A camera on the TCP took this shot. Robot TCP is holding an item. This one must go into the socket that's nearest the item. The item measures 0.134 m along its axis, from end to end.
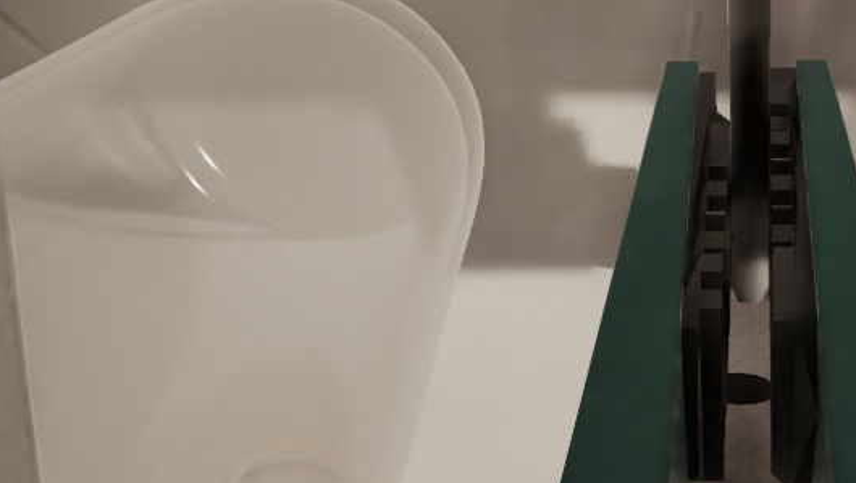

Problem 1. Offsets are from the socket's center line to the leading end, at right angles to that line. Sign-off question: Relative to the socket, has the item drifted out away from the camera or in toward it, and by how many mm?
Out away from the camera, 7.7 mm
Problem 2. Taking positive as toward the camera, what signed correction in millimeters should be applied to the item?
+7.7 mm
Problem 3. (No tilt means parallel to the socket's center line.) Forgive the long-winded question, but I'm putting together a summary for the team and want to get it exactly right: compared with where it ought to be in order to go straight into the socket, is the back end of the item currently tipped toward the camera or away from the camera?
Away
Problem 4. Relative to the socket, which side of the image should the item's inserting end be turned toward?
Left
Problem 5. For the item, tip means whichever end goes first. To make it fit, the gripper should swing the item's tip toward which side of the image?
Left
